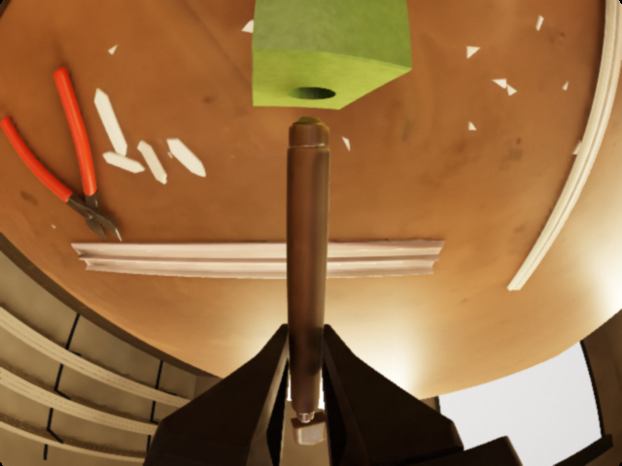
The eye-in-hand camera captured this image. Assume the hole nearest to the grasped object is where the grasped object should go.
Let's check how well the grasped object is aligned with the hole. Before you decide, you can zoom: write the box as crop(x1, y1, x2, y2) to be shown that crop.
crop(230, 20, 450, 240)
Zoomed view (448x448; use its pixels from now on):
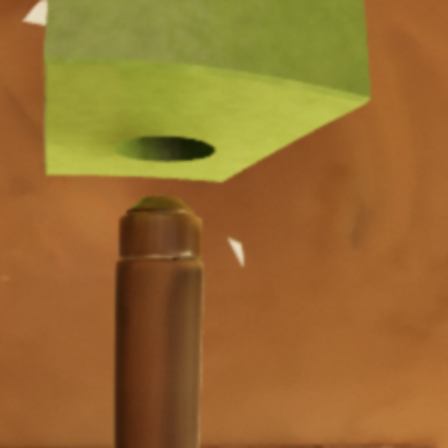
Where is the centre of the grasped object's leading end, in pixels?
(160, 198)
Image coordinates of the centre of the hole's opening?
(164, 150)
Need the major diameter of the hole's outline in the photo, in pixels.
103 px
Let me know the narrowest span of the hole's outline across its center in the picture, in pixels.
26 px
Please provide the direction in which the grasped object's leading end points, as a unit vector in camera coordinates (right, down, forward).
[0.02, -0.96, -0.28]
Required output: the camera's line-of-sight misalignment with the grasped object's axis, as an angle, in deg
81°
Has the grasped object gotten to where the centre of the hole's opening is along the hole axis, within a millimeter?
No
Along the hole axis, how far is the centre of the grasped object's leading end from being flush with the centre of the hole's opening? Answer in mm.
7.0 mm
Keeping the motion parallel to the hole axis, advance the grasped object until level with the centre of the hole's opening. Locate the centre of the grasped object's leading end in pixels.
(161, 157)
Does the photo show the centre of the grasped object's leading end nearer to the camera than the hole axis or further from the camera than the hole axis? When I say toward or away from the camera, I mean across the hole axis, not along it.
Further
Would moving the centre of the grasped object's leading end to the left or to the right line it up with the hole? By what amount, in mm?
Right, 0.4 mm
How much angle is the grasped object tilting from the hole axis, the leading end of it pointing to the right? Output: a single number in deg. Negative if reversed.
0
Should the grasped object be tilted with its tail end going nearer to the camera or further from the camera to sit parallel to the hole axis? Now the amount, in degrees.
Nearer, 1°
